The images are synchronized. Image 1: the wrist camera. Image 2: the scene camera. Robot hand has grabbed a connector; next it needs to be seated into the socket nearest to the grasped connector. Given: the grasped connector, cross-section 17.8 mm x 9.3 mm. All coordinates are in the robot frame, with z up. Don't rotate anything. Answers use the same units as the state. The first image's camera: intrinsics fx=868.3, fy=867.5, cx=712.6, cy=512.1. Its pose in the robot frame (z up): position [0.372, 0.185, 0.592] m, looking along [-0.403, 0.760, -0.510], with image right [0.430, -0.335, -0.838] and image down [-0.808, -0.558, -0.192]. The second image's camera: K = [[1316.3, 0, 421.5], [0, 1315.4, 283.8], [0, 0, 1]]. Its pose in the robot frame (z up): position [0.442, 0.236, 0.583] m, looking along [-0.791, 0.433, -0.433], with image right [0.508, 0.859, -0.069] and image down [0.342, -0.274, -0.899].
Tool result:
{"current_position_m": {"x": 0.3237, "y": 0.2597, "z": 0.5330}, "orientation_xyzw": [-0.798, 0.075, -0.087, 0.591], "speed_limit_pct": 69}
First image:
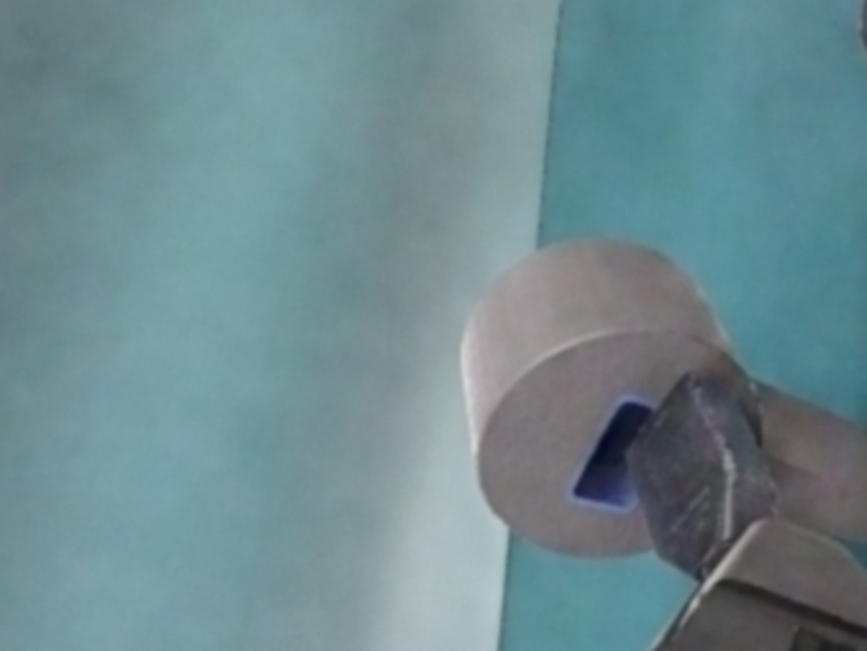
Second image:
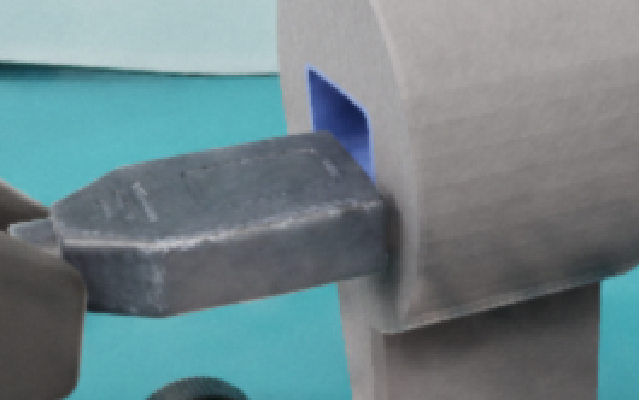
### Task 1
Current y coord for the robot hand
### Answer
0.2597 m
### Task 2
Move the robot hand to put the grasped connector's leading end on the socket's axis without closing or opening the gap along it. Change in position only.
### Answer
{"x": -0.0092, "y": 0.0013, "z": 0.0038}
